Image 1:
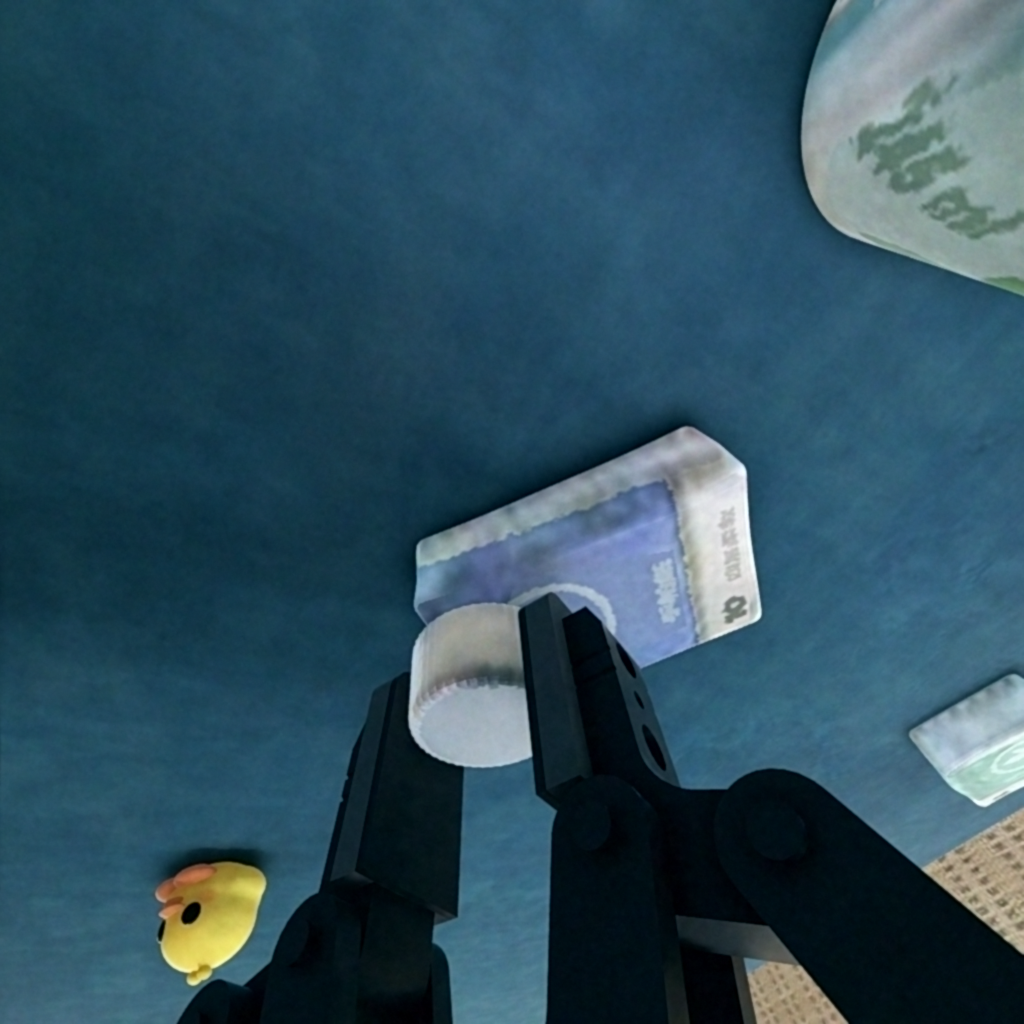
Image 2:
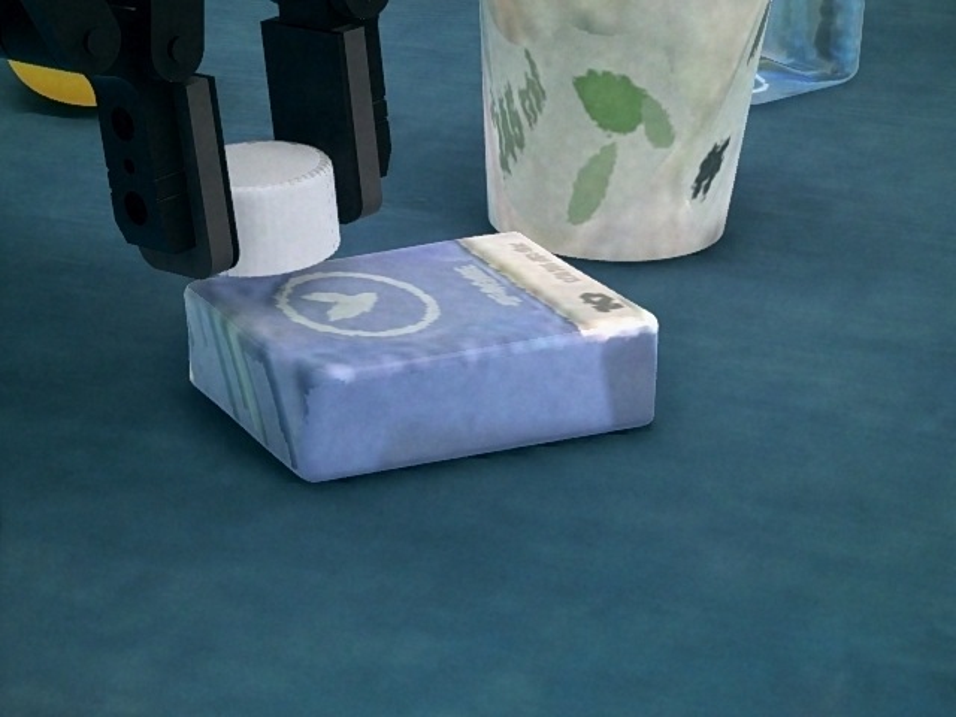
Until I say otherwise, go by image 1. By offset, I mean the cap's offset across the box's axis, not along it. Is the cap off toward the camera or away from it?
toward
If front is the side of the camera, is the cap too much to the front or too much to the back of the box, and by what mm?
Too much to the front, 11.8 mm.
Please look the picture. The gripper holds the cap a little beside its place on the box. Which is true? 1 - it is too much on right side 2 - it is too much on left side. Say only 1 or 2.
2
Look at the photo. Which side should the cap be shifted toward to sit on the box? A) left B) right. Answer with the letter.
B
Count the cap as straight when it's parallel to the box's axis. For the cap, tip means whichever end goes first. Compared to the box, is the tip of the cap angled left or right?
Right.
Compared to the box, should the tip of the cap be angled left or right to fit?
Left.
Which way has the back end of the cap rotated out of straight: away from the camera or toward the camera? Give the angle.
Toward the camera, 2.0°
